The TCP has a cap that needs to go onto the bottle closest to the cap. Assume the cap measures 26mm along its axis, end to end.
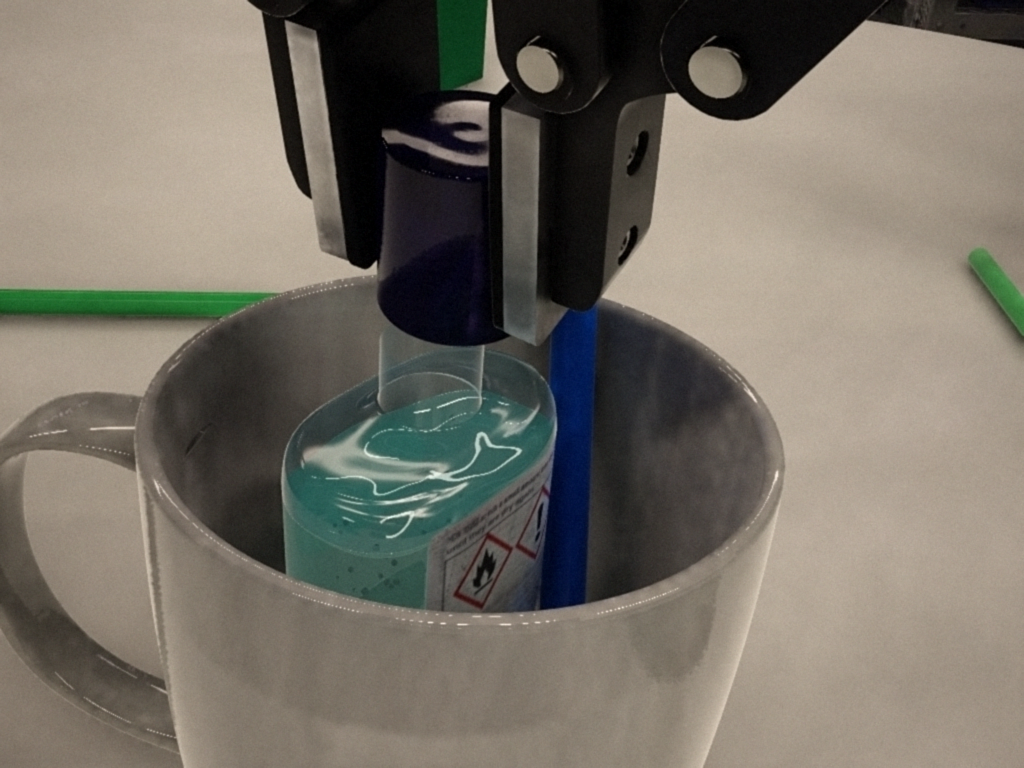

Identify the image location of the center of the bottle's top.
(428, 398)
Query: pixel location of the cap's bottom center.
(456, 297)
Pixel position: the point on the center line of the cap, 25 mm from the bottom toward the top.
(467, 139)
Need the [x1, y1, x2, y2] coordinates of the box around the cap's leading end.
[376, 252, 536, 348]
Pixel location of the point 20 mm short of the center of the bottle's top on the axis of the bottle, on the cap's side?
(433, 277)
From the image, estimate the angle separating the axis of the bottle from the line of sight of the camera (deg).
57.7°
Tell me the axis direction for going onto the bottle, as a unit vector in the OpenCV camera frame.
[-0.07, 0.85, 0.52]
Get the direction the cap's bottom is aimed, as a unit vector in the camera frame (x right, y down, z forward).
[-0.08, 0.75, 0.65]
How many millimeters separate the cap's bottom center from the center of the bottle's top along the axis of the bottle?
17.3 mm
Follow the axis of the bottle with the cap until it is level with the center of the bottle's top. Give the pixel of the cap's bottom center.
(450, 401)
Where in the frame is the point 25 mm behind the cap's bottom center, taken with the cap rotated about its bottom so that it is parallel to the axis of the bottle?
(466, 126)
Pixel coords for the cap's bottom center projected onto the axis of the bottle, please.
(433, 294)
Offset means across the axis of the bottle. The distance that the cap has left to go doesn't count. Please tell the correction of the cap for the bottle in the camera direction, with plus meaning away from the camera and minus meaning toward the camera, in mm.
+0.7 mm
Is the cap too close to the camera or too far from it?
Too close
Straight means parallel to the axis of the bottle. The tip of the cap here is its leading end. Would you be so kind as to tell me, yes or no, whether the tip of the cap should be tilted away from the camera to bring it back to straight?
No
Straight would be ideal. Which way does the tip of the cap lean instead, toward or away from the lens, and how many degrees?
Away from the lens, 9.3°
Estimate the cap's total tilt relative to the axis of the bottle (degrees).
9.3°
